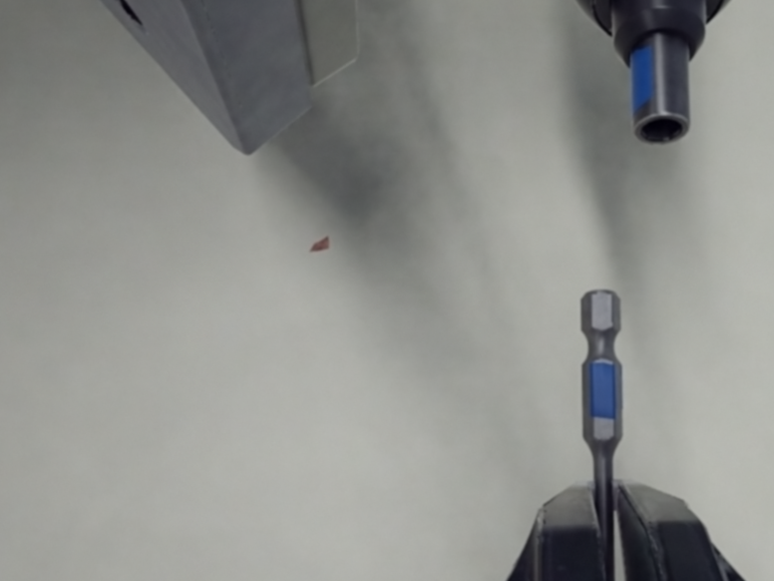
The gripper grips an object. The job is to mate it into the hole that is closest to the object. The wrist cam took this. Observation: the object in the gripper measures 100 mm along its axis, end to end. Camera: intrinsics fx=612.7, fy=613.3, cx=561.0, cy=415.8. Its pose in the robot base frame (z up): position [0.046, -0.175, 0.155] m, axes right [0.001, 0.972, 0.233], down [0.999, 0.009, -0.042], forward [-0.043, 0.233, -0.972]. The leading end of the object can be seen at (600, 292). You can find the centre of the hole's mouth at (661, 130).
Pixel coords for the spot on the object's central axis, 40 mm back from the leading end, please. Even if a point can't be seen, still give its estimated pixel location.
(604, 521)
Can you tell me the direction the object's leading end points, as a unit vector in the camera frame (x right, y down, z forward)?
[-0.01, -1.00, 0.06]
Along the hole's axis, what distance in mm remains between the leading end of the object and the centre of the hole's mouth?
29 mm
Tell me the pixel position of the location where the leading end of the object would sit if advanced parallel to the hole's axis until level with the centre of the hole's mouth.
(597, 138)
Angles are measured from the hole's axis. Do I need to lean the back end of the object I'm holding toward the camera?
Yes.
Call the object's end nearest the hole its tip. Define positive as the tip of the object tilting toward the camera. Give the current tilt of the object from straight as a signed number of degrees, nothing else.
2
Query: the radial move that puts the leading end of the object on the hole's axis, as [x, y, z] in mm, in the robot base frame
[-0.2, 10.3, 4.8]
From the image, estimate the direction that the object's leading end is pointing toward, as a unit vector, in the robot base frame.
[-1.00, -0.01, -0.02]
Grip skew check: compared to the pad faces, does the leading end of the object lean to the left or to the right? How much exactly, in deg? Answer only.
Right, 1°
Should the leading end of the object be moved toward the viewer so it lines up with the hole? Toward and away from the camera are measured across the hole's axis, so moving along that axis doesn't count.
Yes
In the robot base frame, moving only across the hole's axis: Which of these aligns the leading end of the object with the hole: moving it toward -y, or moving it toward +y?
+y
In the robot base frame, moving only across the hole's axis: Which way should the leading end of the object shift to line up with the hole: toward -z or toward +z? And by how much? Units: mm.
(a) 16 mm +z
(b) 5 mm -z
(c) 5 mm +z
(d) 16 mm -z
c
